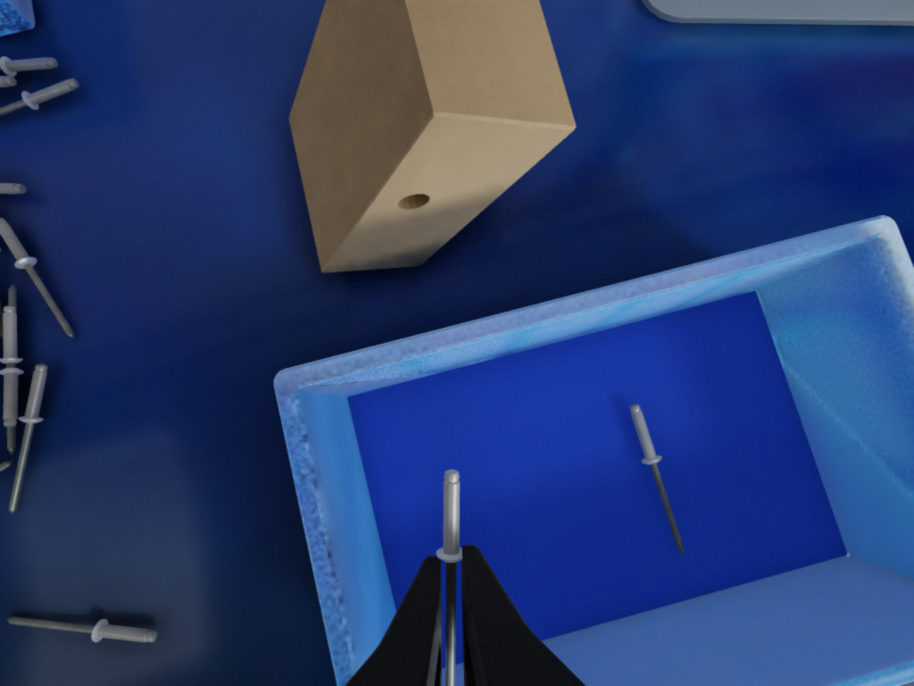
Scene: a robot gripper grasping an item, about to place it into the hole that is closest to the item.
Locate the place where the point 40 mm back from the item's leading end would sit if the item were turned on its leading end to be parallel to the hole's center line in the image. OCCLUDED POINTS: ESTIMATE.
x=500, y=677

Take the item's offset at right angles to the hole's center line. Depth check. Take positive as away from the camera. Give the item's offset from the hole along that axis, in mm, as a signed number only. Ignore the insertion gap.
-7.6

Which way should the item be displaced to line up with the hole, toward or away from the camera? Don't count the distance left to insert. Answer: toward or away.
away

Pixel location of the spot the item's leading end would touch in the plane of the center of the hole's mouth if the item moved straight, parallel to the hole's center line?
x=386, y=193

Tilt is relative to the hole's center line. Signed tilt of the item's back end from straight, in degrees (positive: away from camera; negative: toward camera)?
+12°

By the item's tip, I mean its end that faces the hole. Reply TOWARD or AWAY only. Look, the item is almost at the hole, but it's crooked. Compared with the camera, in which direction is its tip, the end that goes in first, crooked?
TOWARD

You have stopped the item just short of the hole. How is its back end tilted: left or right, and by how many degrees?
Left, 14°

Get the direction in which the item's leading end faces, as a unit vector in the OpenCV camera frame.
[0.01, -1.00, -0.06]

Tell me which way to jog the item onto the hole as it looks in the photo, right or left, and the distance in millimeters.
Right, 5.5 millimeters

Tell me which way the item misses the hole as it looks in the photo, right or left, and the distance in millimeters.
Left, 5.5 millimeters

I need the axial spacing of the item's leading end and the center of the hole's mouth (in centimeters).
6.02 cm

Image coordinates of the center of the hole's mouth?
x=413, y=201

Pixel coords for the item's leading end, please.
x=451, y=469

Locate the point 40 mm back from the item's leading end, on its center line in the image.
x=450, y=660

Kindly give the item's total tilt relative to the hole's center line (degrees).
18°
